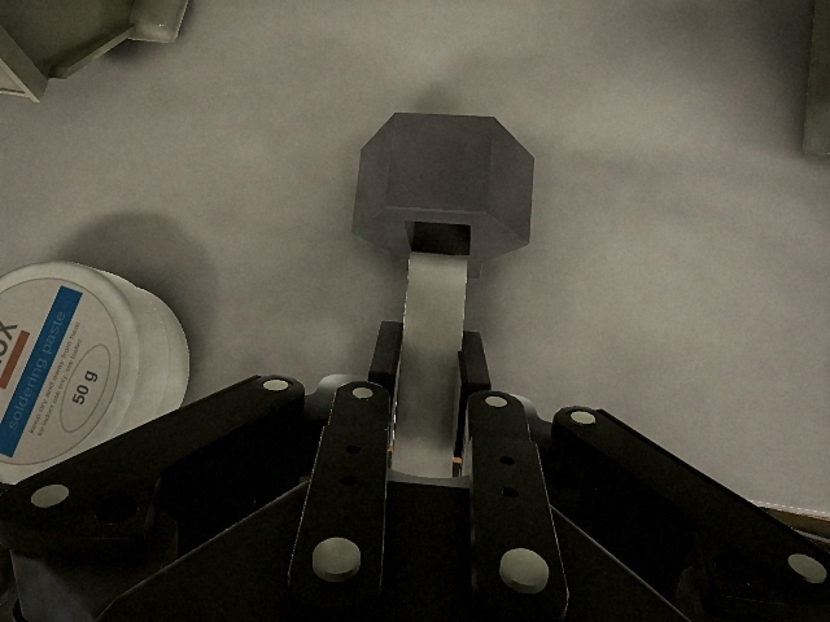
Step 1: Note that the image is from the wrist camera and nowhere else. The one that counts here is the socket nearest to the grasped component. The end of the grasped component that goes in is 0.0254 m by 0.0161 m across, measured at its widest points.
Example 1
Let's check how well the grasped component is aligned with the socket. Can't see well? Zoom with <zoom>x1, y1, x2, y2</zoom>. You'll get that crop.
<zoom>290, 110, 680, 500</zoom>
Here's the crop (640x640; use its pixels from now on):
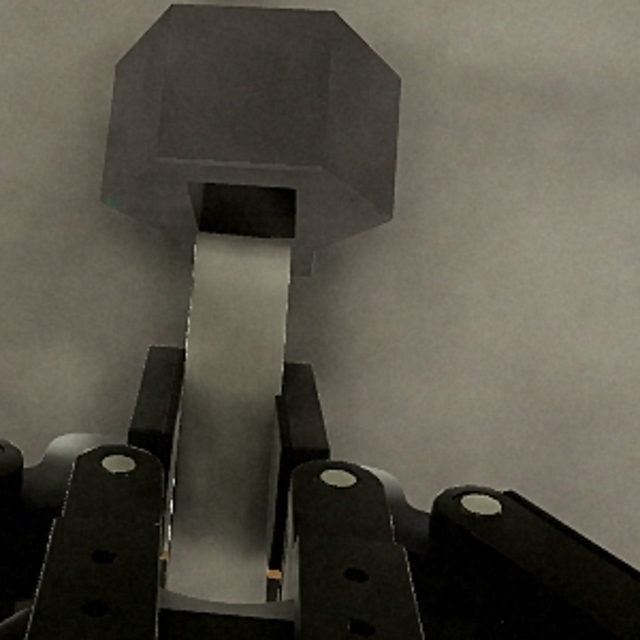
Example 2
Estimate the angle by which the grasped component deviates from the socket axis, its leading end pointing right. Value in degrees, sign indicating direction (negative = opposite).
0
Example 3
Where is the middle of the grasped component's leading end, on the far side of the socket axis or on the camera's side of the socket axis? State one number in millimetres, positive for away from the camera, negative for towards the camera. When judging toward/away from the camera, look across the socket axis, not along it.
13.1
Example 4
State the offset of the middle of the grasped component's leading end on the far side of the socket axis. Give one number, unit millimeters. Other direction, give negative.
13.1
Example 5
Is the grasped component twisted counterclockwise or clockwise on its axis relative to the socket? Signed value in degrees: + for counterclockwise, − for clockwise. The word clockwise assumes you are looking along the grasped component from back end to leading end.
-6
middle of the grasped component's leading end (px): (240, 248)
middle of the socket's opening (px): (244, 212)
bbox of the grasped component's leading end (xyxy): [194, 227, 292, 267]
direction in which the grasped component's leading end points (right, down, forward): [0.09, -0.98, 0.18]
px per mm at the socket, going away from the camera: 1.9
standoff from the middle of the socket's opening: 2.6 mm
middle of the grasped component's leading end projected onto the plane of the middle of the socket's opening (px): (241, 234)
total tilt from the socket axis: 1°
